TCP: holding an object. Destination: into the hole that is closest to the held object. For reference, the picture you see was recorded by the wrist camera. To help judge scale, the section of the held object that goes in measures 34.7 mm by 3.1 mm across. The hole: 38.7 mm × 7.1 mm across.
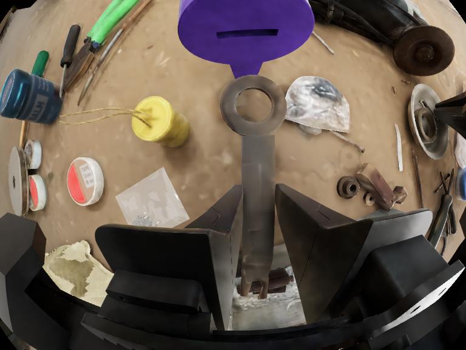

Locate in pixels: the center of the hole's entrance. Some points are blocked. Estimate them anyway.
(247, 33)
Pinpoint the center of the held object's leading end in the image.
(252, 75)
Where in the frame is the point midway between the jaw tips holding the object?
(256, 192)
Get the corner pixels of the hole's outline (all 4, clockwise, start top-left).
(215, 32), (278, 29), (276, 35), (217, 39)
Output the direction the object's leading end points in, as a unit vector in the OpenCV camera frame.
[-0.01, -1.00, -0.05]
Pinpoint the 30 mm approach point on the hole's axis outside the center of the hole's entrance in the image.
(253, 72)
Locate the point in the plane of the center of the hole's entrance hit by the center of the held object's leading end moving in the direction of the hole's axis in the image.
(247, 40)
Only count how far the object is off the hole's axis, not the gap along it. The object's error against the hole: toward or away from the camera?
Away
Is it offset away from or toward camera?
Away
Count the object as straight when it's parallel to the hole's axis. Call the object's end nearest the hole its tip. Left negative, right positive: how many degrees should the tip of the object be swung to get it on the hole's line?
-4°
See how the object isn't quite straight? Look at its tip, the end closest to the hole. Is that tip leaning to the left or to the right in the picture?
Right
